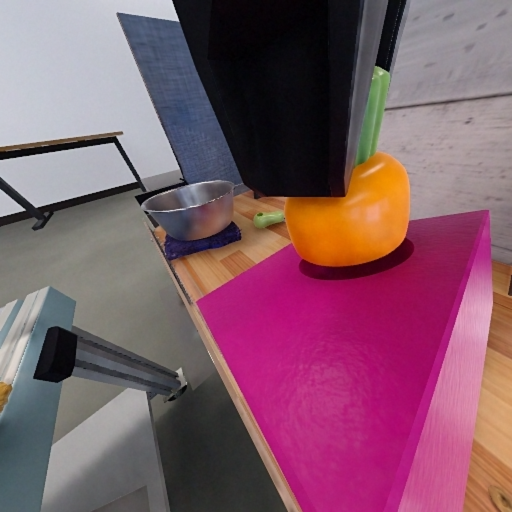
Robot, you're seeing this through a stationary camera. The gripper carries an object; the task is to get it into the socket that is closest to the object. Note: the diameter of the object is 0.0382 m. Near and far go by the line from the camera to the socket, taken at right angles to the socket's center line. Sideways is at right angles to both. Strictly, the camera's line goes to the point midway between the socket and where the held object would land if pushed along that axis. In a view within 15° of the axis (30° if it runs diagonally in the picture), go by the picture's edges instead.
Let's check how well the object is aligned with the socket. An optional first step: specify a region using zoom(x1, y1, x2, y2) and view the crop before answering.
zoom(230, 130, 490, 390)
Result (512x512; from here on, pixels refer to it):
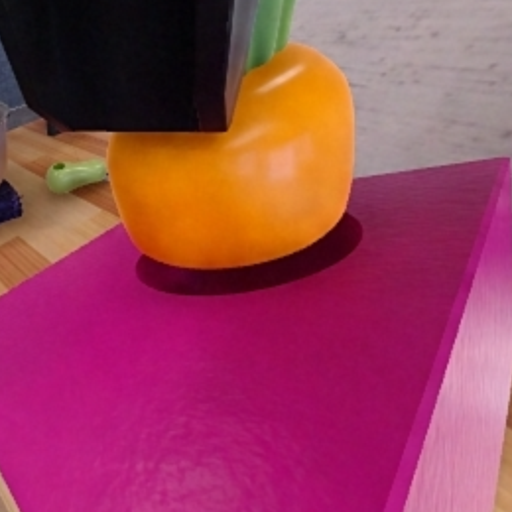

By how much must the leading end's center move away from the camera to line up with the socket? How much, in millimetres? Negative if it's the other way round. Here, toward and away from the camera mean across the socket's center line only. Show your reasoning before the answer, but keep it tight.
Leading end at (221, 210), socket at (229, 244)
Gap along the axis ≈ 7.3 mm
Pushed straight in, it lands at (230, 242)
Its miss has a component of 1.5 px away from the camera
Scale that way ≈ 1.85 px/mm
Offset = 1.5 / 1.85 = 0.8 mm
So: -0.8

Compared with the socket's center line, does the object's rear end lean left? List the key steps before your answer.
Leading end at (221, 210)
10 mm back along its center line: (212, 166)
If it were straight, that would be at (207, 163)
The difference has a component of 3.7 px right
At about 6.05 px/mm, that's 3.7 / 6.05 = 0.6 mm
Its rear end leans asin(0.6 / 10) = 3° that way, so its leading end points left
So: No

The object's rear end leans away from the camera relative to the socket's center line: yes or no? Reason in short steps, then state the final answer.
If it were straight, the object would be seen about 73° from end-on
It's seen about 59° from end-on
Its rear end leans 73 - 59 = 14° toward the camera, so its leading end points away from the camera
So: No
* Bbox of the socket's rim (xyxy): [135, 206, 362, 295]
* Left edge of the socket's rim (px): (136, 264)
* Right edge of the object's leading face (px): (343, 184)
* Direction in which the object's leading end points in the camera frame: [0.42, 0.78, 0.46]
